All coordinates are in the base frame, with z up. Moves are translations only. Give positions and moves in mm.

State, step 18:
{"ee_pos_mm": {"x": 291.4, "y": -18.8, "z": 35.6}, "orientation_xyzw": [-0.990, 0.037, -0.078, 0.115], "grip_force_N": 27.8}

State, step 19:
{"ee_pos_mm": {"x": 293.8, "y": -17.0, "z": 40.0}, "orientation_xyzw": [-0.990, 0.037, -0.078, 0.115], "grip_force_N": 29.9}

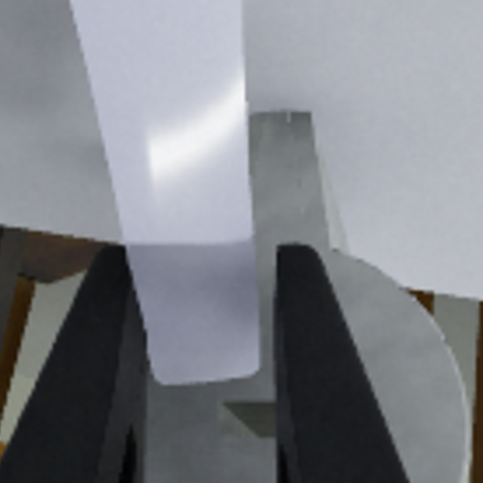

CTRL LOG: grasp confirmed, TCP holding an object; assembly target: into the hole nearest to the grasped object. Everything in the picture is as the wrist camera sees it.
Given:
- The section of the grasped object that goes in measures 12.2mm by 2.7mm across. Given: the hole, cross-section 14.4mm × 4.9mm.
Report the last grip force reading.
29.9 N

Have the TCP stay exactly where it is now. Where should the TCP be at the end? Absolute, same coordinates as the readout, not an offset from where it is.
{"x": 293.8, "y": -17.0, "z": 40.0}
